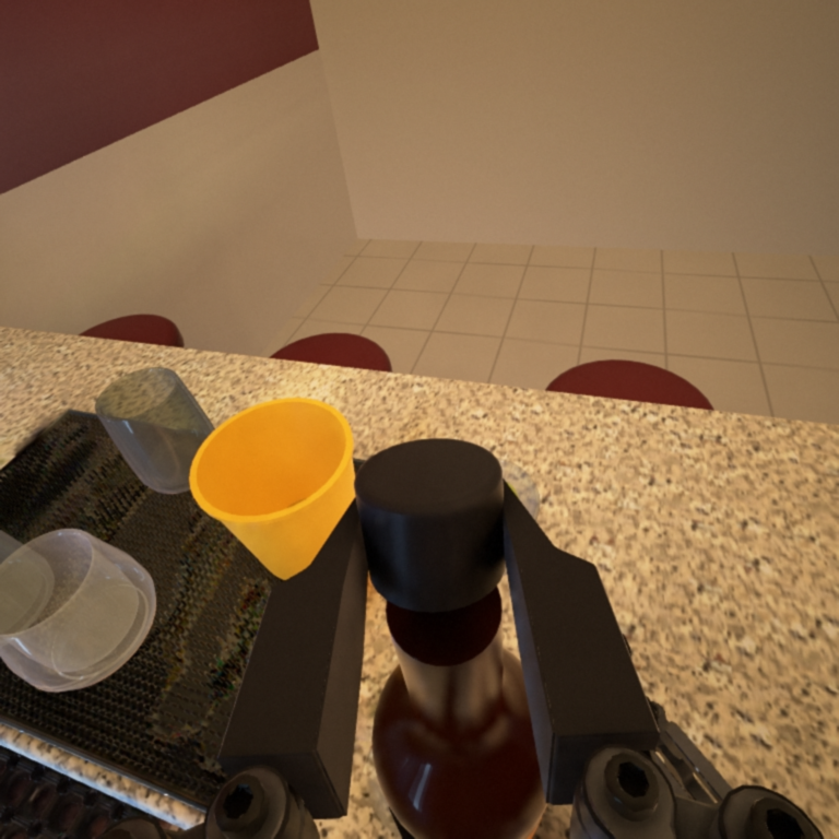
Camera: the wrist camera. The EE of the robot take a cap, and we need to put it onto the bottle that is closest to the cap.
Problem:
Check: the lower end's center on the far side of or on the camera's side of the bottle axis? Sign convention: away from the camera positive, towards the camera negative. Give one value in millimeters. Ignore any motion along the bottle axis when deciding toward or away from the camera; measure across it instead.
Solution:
4.1

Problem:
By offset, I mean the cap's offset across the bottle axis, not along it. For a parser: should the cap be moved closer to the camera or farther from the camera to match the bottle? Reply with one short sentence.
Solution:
It should be moved closer to the camera.

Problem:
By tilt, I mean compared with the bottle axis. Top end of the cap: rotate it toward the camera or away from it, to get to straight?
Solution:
Toward
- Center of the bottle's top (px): (443, 603)
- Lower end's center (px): (436, 560)
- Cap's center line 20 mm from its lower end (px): (428, 484)
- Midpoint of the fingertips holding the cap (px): (430, 484)
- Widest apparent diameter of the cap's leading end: 137 px
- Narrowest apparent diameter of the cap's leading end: 90 px
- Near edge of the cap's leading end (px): (445, 611)
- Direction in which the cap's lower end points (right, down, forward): [0.10, 0.92, 0.39]
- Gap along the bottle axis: 12.6 mm
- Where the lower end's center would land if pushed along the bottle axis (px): (440, 586)
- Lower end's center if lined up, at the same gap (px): (439, 577)
